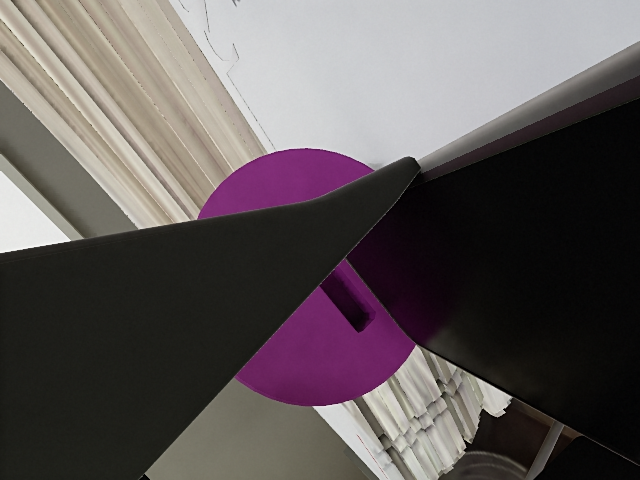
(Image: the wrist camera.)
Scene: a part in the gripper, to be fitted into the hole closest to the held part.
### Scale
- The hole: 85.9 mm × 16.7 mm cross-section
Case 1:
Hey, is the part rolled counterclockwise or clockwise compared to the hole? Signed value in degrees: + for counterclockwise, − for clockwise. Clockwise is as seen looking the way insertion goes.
1
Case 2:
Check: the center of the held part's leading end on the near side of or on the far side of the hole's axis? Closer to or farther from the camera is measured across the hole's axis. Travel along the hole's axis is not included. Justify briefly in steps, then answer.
Leading end at x=370, y=276, hole at x=322, y=268
Gap along the axis ≈ 33.0 mm
Pushed straight in, it lands at x=345, y=282
Its miss has a component of 18.1 px to the far side
Scale that way ≈ 1.6 px/mm
Offset = 18.1 / 1.6 = 11.3 mm
=> Far side
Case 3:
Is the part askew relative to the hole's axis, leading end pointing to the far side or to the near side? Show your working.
Leading end at x=370, y=276
50 mm back along its center line: x=417, y=285
If it were straight, that would be at x=430, y=262
The difference has a component of 17.8 px to the near side
At about 2.3 px/mm, that's 17.8 / 2.3 = 7.7 mm
Its rear end leans asin(7.7 / 50) = 9° that way, so its leading end points to the far side
=> Far side
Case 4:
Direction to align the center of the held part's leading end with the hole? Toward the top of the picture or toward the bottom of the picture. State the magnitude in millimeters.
11.7 mm up
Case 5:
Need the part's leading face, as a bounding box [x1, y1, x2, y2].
[321, 217, 417, 333]
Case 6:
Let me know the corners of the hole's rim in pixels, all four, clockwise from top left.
x=264, y=218, x=286, y=202, x=378, y=315, x=359, y=334
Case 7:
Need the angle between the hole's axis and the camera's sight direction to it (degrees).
20
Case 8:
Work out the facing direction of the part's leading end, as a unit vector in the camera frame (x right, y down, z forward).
[-0.20, 0.03, 0.98]
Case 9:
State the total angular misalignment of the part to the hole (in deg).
12
